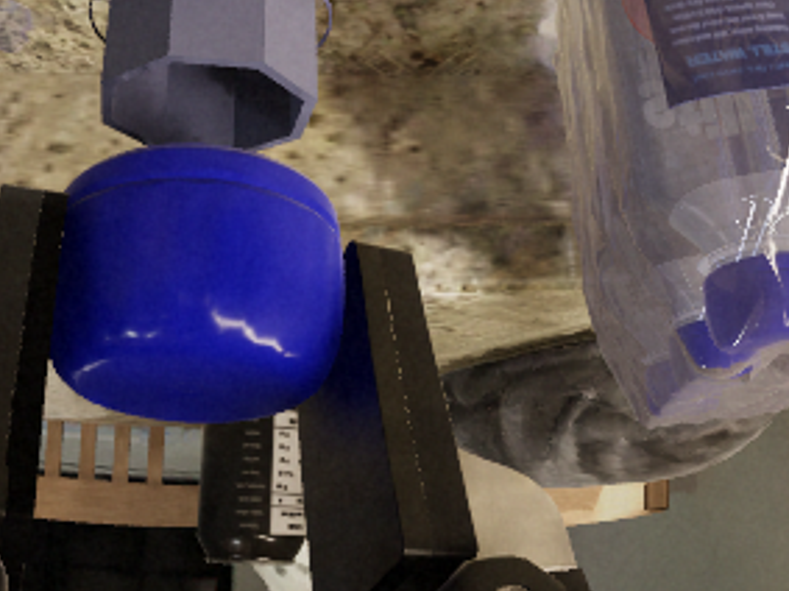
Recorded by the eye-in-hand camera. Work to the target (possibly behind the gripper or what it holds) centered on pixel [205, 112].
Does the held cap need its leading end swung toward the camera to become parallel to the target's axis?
yes

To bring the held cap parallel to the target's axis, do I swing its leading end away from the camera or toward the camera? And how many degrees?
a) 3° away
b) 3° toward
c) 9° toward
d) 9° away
c

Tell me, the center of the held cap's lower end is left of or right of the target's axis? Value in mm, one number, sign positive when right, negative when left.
-0.3

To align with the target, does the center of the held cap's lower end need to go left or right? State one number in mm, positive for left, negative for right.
-0.3

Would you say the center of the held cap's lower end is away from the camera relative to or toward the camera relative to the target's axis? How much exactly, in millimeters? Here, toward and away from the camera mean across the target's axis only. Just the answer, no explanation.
toward, 0.1 mm

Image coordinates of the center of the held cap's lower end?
(197, 216)

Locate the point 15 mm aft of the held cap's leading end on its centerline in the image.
(190, 341)

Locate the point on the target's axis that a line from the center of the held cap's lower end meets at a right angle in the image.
(200, 216)

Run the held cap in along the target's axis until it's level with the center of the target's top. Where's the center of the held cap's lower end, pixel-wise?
(203, 111)

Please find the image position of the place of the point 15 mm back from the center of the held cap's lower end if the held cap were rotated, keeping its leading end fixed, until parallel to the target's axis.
(190, 347)
